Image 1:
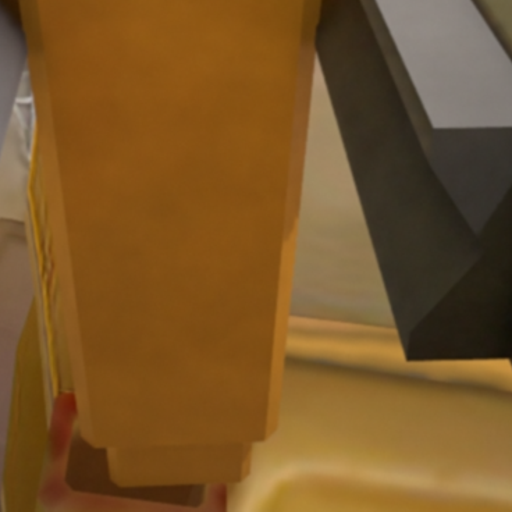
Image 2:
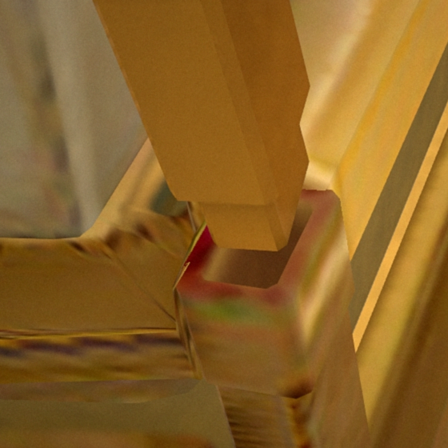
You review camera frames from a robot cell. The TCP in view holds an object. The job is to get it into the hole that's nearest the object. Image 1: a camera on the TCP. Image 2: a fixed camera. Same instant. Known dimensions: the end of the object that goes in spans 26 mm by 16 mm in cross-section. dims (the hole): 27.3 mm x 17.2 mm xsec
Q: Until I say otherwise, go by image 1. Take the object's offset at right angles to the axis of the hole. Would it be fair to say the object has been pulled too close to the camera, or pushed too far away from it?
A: pushed

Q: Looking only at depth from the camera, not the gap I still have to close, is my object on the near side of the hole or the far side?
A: It's on the far side.

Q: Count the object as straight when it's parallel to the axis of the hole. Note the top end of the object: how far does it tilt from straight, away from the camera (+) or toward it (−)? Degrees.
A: -3°

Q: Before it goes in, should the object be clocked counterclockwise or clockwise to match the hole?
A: clockwise

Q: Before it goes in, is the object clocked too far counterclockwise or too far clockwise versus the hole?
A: counterclockwise

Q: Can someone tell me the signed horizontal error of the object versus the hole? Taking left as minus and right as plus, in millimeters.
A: +6.6 mm

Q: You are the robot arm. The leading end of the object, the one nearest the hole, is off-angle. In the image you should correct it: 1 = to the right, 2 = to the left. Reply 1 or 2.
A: 2

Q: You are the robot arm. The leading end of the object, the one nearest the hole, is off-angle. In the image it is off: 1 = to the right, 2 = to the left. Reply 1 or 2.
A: 1

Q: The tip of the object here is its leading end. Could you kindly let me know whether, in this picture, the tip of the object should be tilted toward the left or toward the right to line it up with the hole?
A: The tip should be tilted toward the left.
